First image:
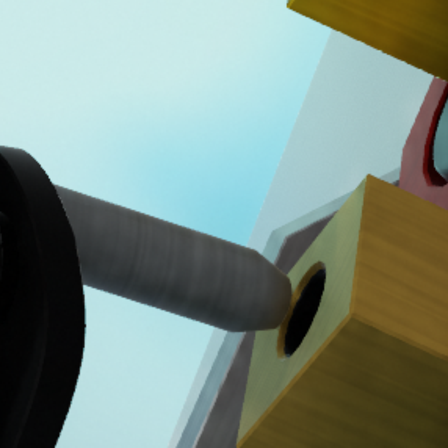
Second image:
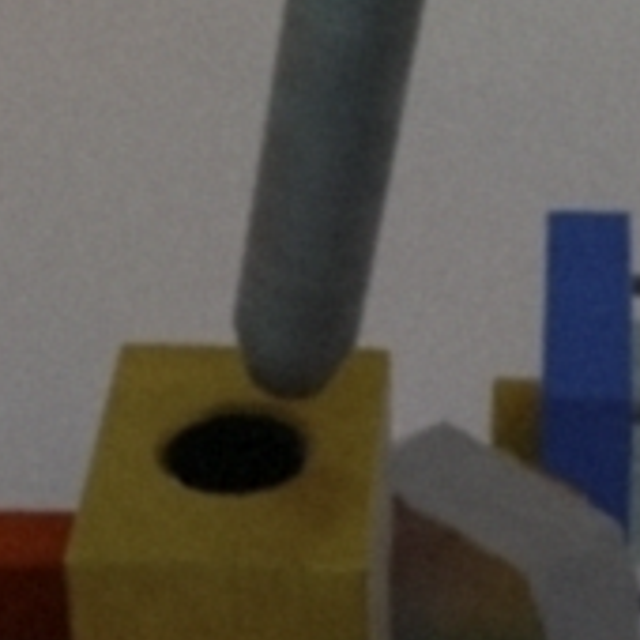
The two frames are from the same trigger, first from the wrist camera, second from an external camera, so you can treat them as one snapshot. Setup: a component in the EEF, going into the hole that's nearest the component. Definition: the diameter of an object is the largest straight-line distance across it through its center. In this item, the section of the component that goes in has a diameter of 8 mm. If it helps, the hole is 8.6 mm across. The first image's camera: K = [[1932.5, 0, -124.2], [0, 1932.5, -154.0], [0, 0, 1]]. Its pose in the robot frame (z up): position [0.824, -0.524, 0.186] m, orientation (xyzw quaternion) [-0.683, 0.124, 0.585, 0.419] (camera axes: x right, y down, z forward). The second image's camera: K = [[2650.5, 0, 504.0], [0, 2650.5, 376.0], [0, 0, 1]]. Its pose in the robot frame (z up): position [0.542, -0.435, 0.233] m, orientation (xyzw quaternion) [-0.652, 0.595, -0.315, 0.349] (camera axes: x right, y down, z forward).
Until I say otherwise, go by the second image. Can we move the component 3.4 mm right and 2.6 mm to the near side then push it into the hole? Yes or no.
No. That move goes the wrong way. Swing the component's back end 11° left, pivoting on its leading end. Move the component 3.4 mm left and 2.6 mm to the near side. Then slide it straight in.
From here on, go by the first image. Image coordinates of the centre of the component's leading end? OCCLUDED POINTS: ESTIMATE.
(281, 303)
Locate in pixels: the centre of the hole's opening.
(302, 311)
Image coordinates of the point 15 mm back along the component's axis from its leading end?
(135, 255)
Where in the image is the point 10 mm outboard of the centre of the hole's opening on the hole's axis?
(207, 266)
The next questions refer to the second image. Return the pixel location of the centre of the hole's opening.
(237, 448)
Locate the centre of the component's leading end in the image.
(286, 380)
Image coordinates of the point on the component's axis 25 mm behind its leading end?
(350, 25)
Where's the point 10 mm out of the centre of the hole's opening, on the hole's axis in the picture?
(227, 314)
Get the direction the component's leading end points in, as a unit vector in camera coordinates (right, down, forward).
[-0.19, 0.83, 0.53]
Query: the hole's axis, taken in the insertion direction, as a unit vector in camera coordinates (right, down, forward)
[0.01, 0.83, 0.56]
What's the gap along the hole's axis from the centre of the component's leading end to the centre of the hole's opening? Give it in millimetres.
3.2 mm
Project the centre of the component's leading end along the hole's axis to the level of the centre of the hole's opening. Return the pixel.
(289, 421)
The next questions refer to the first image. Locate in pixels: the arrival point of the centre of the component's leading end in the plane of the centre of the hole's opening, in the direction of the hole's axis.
(312, 318)
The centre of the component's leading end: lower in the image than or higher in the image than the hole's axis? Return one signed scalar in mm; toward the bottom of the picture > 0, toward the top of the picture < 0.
0.1
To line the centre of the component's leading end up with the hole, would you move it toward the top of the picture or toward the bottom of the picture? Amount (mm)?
Up, 0.1 mm
